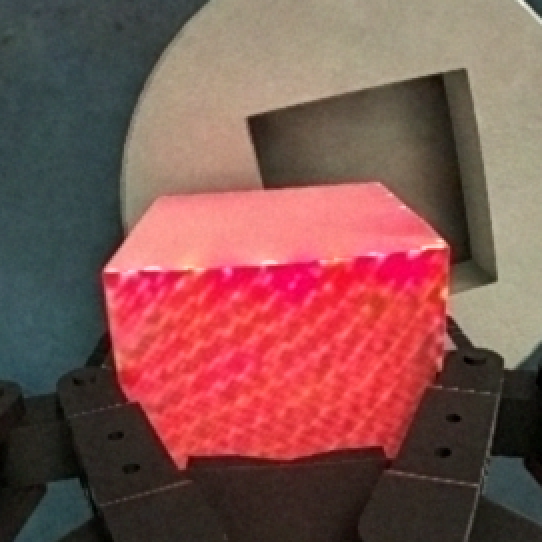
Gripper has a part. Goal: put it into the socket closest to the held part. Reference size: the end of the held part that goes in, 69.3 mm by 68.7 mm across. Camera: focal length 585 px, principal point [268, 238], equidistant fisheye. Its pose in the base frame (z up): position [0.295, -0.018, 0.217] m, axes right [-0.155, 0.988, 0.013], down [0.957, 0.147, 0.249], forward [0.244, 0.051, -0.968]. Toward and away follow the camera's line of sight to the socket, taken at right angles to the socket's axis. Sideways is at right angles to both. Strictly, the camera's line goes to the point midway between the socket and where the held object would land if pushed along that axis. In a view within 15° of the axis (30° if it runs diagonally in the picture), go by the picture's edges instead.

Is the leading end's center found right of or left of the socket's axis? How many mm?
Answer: left, 41.8 mm
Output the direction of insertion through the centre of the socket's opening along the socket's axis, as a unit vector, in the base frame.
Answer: [0.00, 0.00, -1.00]
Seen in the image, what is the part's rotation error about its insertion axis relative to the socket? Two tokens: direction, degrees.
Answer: clockwise 10
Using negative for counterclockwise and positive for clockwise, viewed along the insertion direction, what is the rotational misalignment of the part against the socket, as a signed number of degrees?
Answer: +10°
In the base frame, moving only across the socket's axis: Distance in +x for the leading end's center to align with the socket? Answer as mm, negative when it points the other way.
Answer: -34.2
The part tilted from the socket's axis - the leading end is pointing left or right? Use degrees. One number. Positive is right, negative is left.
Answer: 1
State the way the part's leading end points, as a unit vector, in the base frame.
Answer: [-0.01, 0.00, -1.00]
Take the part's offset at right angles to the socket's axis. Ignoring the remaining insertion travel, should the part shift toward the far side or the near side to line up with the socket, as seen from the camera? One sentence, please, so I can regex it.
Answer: It should shift toward the near side.
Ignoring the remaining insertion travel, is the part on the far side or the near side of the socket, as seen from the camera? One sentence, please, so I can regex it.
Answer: It is on the far side.
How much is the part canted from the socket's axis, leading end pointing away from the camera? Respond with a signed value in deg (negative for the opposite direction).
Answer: 0
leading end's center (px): [274, 296]
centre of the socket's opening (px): [381, 204]
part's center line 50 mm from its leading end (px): [278, 371]
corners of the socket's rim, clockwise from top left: [241, 117], [466, 67], [500, 282], [295, 334]
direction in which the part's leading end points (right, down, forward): [-0.01, -0.26, 0.97]
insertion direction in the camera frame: [-0.01, -0.25, 0.97]
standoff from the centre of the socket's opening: 1.1 mm
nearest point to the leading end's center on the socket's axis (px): [381, 205]
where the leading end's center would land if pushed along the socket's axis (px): [274, 295]
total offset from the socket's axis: 44.2 mm
